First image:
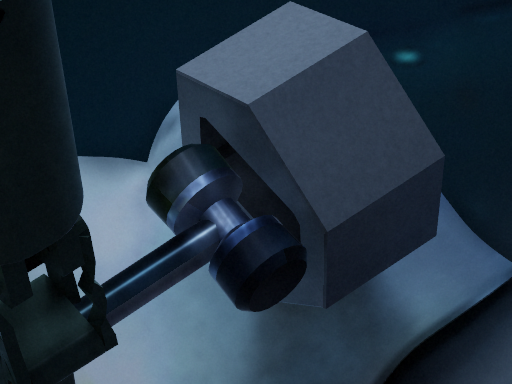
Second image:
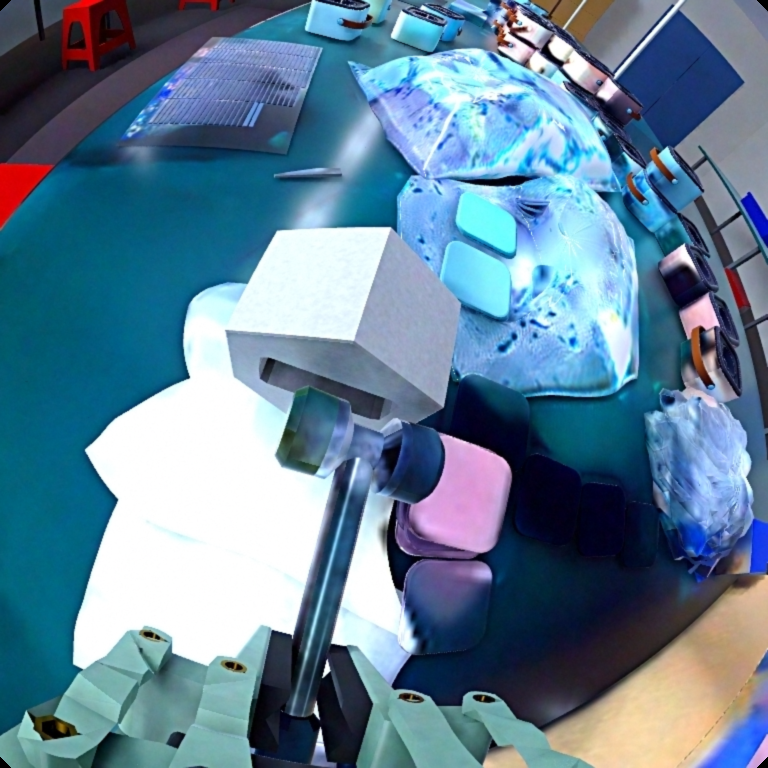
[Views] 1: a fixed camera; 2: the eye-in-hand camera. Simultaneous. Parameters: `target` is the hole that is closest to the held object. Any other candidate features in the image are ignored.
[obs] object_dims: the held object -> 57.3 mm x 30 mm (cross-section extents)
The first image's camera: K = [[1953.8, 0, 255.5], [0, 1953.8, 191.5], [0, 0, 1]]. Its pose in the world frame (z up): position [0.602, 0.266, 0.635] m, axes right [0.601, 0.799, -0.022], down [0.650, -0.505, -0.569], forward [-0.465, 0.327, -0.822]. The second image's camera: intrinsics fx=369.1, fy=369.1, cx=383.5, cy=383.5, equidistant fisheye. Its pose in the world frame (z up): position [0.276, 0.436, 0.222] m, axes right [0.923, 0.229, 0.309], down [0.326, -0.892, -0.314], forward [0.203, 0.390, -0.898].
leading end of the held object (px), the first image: [261, 203]
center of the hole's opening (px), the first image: [249, 190]
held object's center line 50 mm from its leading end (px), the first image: [140, 283]
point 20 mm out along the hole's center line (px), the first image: [203, 219]
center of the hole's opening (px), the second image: [324, 391]
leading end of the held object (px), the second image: [370, 409]
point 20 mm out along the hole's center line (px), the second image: [310, 436]
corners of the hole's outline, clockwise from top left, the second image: [259, 353], [402, 404], [378, 421], [258, 380]
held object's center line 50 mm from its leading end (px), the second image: [335, 543]
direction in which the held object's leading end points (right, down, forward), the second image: [0.23, -0.90, 0.37]
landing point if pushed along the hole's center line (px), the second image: [374, 392]
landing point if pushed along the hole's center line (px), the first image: [278, 192]
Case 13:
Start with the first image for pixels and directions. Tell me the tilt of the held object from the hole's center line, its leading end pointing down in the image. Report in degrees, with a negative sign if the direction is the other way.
-1
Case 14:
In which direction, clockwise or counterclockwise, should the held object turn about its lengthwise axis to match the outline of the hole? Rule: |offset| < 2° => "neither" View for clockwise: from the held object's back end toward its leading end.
counterclockwise
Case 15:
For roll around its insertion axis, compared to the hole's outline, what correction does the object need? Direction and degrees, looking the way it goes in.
Counterclockwise 3°
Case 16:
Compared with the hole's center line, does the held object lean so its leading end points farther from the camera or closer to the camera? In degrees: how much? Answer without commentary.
closer, 1°
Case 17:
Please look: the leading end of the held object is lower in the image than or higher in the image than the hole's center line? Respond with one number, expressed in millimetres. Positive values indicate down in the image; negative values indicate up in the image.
5.9
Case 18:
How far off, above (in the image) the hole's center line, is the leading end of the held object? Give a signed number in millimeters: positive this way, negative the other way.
-5.9
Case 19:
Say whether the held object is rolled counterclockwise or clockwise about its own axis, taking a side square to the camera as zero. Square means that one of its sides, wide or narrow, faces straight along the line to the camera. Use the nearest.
counterclockwise
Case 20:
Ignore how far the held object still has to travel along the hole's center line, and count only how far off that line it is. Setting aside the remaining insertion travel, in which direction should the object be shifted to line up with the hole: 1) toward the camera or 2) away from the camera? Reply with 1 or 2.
2
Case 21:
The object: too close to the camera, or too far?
Too close
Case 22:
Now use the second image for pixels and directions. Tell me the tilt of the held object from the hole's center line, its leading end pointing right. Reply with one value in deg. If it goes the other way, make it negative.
0
